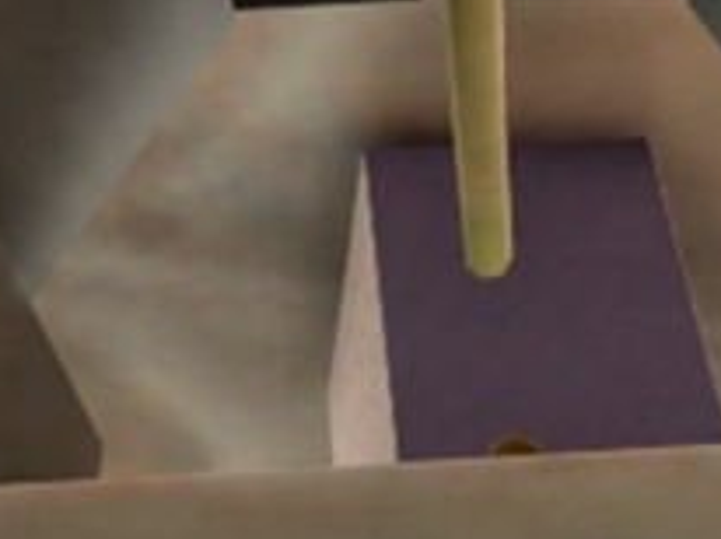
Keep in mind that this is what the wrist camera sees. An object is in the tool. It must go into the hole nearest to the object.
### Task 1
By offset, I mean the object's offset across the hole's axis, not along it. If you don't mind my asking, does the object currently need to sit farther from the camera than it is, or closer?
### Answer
farther
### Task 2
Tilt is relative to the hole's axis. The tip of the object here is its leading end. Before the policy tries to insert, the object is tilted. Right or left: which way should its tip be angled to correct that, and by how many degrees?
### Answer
Left, 6 degrees
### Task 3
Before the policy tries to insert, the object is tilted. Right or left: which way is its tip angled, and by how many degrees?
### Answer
Right, 6 degrees
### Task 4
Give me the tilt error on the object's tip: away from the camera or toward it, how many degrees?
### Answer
Away from the camera, 14°
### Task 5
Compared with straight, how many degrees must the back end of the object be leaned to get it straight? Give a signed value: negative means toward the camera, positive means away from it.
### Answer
+14°
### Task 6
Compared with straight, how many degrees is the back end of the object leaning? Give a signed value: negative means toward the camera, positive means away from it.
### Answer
-14°
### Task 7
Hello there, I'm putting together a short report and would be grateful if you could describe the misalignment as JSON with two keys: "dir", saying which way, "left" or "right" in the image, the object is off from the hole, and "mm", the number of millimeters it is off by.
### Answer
{"dir": "left", "mm": 7.0}
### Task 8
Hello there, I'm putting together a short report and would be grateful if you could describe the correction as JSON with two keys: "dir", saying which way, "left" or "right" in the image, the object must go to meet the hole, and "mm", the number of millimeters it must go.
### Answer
{"dir": "right", "mm": 7.0}
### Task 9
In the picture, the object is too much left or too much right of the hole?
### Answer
Too much left
